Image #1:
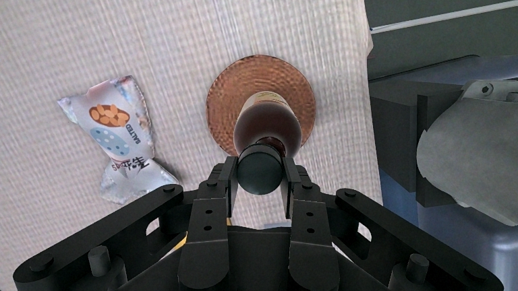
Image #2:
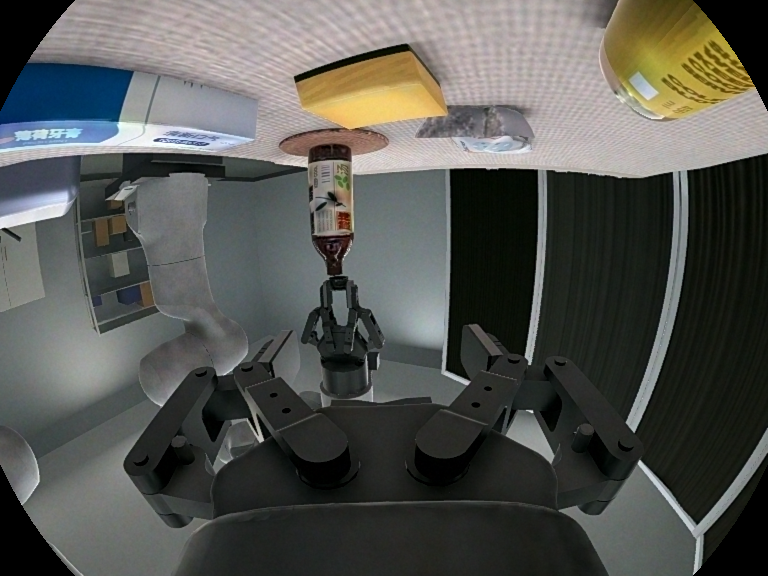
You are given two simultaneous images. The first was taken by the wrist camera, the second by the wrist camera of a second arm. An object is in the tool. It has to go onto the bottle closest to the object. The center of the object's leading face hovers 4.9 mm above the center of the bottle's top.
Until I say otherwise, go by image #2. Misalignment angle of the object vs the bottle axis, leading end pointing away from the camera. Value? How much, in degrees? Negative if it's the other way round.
0.7

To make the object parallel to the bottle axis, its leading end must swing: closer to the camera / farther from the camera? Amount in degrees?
0.7° closer

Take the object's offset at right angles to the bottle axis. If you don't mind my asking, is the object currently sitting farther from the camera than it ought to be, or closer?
closer

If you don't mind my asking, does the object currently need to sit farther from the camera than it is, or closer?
farther

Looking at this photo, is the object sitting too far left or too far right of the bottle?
It's sitting too far right.
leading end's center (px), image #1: [259, 163]
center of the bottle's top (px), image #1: [269, 158]
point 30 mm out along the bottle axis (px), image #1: [270, 176]
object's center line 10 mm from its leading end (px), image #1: [259, 169]
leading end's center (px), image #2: [338, 277]
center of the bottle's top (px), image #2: [334, 274]
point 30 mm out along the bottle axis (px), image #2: [336, 293]
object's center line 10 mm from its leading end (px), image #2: [339, 284]
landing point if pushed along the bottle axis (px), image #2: [338, 274]
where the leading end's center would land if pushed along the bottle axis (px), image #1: [259, 161]

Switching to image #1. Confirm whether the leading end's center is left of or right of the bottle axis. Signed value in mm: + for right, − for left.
-6.3
